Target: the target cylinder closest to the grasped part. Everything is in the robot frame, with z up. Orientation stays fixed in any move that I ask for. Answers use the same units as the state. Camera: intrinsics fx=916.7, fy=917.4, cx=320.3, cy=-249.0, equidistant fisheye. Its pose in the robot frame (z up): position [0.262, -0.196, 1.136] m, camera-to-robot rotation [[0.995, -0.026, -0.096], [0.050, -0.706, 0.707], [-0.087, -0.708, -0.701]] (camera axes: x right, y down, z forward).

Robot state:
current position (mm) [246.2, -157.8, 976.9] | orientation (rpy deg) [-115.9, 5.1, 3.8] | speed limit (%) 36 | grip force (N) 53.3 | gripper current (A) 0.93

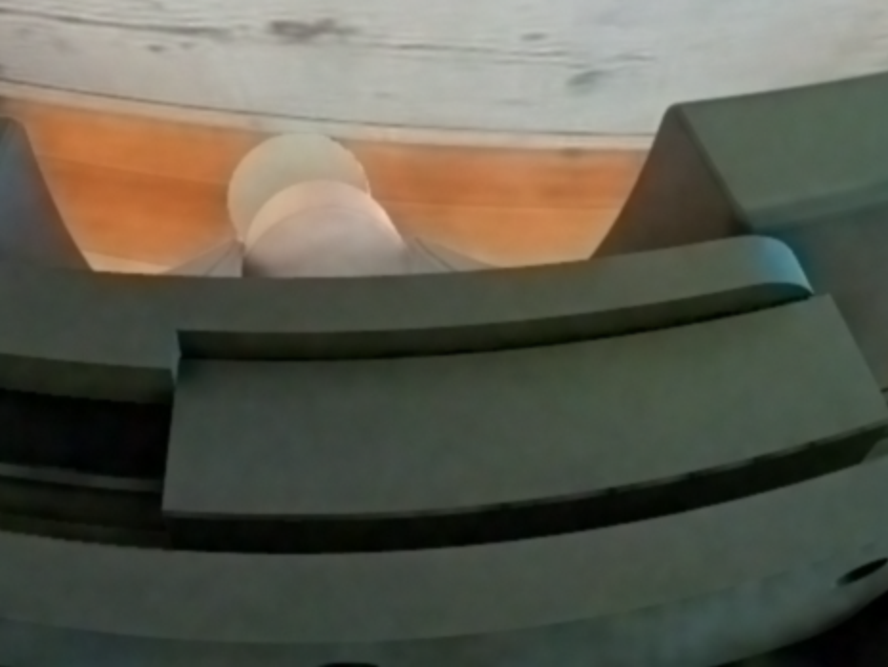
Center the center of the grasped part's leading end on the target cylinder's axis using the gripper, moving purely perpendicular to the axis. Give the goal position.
[239.7, -143.3, 976.9]
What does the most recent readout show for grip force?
53.3 N
